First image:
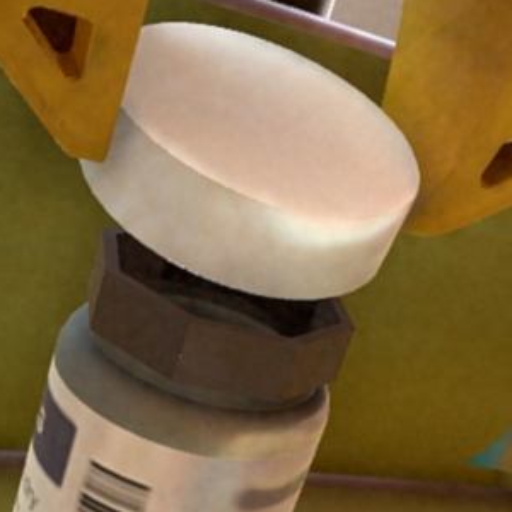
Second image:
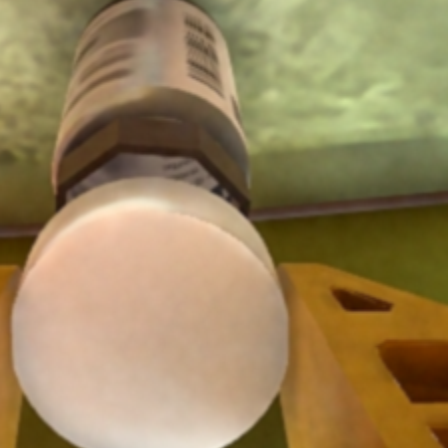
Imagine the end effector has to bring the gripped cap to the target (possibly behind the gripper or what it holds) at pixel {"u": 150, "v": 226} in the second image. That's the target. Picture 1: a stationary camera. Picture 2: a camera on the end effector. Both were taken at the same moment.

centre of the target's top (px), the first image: (230, 278)
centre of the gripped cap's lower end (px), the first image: (238, 197)
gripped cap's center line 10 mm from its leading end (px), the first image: (270, 117)
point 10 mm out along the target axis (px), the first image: (258, 190)
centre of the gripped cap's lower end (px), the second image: (149, 296)
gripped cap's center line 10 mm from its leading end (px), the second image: (149, 341)
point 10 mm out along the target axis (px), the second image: (149, 279)
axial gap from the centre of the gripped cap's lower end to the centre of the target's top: 7 mm
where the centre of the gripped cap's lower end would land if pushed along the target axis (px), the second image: (149, 259)
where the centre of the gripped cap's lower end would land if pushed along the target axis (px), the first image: (219, 256)

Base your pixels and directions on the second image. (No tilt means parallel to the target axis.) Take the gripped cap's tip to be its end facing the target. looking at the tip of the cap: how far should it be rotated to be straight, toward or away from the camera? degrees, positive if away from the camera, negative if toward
-14°

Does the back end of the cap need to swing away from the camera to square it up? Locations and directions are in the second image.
Yes

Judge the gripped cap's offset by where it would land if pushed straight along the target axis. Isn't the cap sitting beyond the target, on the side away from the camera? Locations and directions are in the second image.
Yes

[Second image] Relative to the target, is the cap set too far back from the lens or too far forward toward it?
Too far back from the lens, 6 mm.

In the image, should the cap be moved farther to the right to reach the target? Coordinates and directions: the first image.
Yes

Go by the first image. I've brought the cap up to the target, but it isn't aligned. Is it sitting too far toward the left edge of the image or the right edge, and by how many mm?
The left edge, 2 mm

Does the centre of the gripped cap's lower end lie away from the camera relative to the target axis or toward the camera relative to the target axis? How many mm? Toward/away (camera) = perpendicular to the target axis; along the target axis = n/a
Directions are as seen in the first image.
away, 5 mm

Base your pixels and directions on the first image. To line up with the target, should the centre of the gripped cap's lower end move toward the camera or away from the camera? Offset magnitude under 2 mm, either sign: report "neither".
toward
